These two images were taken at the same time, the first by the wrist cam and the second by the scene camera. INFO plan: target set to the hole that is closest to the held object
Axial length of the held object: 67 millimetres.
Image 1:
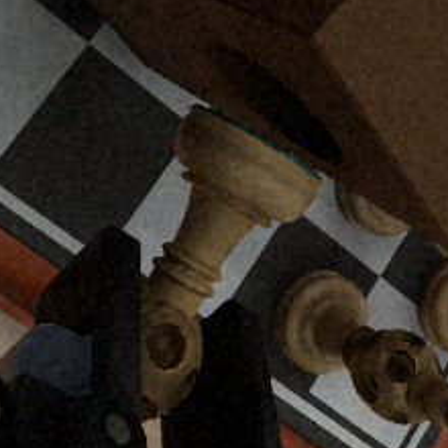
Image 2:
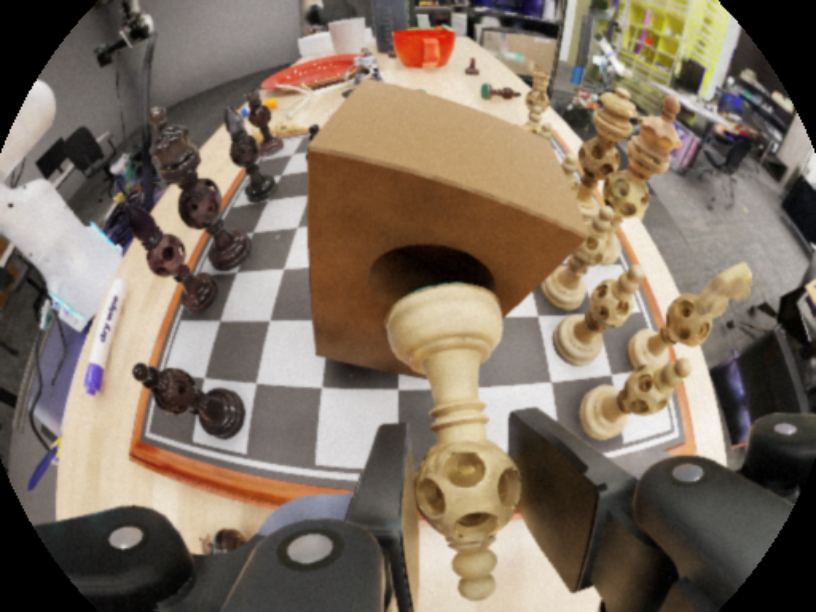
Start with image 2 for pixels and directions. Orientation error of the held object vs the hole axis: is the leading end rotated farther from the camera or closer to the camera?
Farther
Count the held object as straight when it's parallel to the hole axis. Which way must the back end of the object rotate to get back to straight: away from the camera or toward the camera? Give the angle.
Away from the camera, 2°
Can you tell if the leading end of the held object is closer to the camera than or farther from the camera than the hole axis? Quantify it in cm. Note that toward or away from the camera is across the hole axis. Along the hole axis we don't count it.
0.2 cm farther
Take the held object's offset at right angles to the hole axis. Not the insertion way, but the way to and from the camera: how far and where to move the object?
2 mm closer to the camera
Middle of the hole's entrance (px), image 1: [272, 103]
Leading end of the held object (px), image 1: [257, 140]
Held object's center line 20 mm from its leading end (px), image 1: [204, 237]
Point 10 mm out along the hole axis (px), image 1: [237, 143]
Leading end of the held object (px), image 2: [442, 315]
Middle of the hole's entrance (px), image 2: [431, 288]
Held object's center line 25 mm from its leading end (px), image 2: [458, 412]
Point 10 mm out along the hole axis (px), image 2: [427, 322]
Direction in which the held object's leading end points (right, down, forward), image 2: [-0.09, -0.83, 0.55]
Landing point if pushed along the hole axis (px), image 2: [444, 293]
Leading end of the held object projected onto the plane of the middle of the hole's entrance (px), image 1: [279, 114]
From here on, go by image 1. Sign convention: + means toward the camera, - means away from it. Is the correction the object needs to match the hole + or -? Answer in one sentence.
The correction is +.
